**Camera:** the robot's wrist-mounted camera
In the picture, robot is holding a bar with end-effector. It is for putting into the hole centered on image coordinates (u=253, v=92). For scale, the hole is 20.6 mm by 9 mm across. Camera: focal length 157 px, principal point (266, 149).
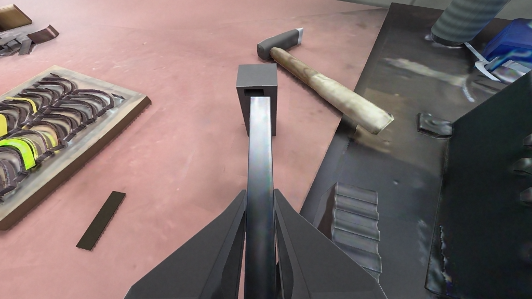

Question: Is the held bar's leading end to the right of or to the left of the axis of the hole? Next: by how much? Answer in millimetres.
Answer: Right, 7.0 mm

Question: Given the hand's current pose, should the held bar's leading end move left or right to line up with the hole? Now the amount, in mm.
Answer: Left, 7.0 mm

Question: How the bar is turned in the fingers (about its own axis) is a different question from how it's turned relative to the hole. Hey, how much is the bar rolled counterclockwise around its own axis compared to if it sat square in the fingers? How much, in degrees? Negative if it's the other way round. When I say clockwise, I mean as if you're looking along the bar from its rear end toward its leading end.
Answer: 0

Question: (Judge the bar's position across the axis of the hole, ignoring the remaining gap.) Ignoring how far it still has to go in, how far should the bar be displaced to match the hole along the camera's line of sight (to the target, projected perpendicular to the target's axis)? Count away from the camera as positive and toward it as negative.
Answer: +4.5 mm

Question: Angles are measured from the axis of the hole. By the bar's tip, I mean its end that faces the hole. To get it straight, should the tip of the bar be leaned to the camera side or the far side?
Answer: Lean it 6° to the far side.

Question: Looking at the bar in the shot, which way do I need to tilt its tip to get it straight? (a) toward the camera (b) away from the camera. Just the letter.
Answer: b
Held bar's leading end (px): (260, 98)
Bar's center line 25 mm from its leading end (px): (260, 120)
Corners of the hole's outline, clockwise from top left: (243, 89), (263, 88), (263, 95), (244, 96)
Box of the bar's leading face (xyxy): [250, 95, 270, 101]
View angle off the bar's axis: 48°
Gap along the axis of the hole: 13.8 mm
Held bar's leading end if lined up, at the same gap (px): (253, 101)
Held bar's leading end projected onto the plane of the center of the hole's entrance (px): (260, 89)
